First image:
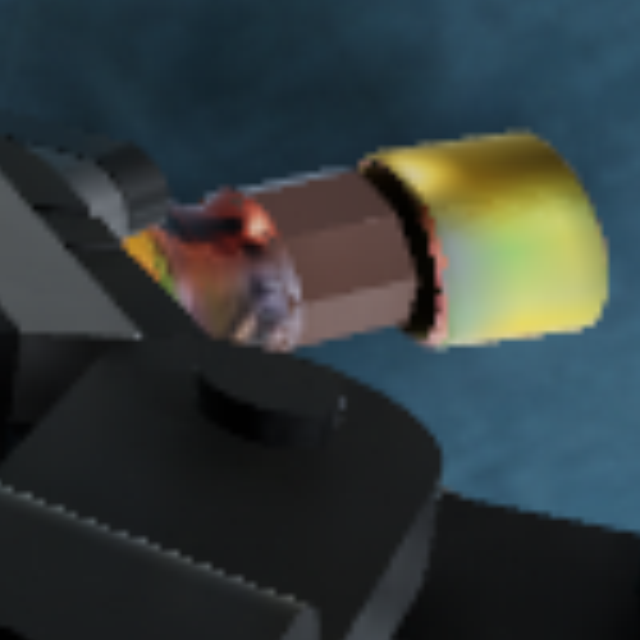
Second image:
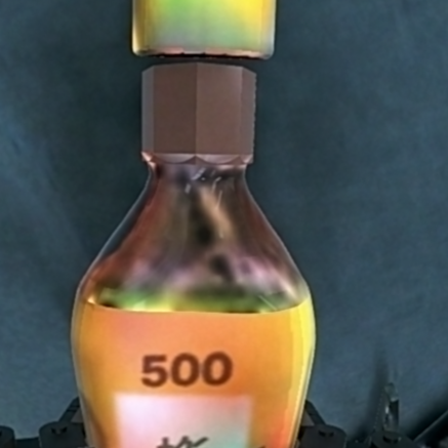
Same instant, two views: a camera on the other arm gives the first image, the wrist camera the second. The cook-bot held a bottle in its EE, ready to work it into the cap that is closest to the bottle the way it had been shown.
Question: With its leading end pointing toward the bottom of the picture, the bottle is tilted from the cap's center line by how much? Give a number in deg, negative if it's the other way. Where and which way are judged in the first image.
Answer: -4.4
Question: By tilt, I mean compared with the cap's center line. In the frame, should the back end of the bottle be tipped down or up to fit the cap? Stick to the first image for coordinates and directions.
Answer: up
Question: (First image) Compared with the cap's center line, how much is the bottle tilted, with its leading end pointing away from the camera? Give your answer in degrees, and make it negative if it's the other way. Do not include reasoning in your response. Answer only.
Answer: 7.2
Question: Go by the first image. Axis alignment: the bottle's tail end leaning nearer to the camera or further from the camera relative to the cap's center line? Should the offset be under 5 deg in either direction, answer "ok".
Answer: nearer
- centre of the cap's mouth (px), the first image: [394, 250]
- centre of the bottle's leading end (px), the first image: [365, 244]
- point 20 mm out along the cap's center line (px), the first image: [275, 267]
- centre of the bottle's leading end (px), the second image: [198, 71]
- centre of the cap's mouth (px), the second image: [202, 55]
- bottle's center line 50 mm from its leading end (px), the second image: [195, 261]
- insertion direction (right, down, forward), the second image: [0.02, -0.81, -0.58]
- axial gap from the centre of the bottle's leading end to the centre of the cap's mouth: 4.0 mm
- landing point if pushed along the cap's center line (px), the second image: [199, 55]
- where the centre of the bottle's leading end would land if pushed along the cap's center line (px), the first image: [389, 241]
